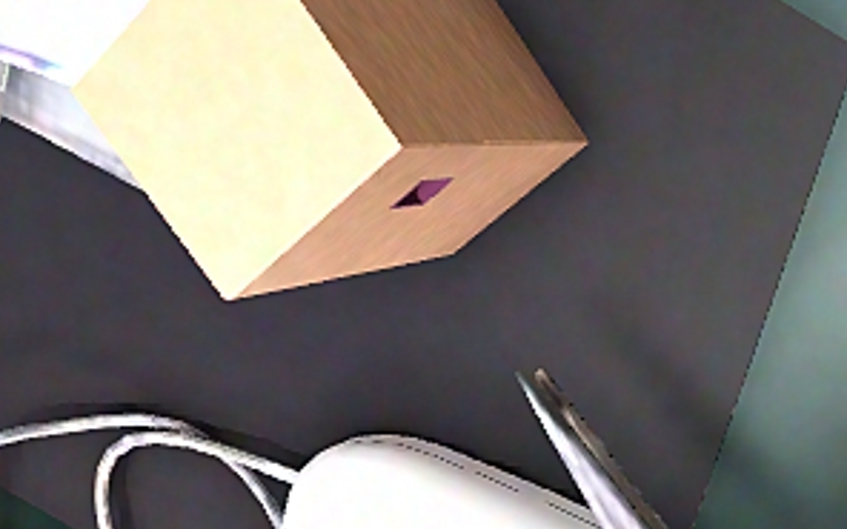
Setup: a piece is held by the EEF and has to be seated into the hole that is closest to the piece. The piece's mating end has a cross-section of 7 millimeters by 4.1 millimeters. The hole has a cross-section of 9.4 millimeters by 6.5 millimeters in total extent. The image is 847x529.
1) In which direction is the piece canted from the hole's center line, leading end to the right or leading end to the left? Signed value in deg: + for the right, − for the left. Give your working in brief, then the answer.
Leading end at (530, 370)
20 mm back along its center line: (598, 473)
If it were straight, that would be at (602, 473)
The difference has a component of 2.4 px to the left
At about 6.22 px/mm, that's 2.4 / 6.22 = 0.4 mm
Its tail end leans asin(0.4 / 20) = 1° that way, so its leading end points to the right
So: 1

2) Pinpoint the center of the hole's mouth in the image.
(422, 193)

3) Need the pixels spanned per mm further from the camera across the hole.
1.6

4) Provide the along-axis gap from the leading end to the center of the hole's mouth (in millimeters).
32.3

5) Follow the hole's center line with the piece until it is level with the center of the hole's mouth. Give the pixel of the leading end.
(409, 196)
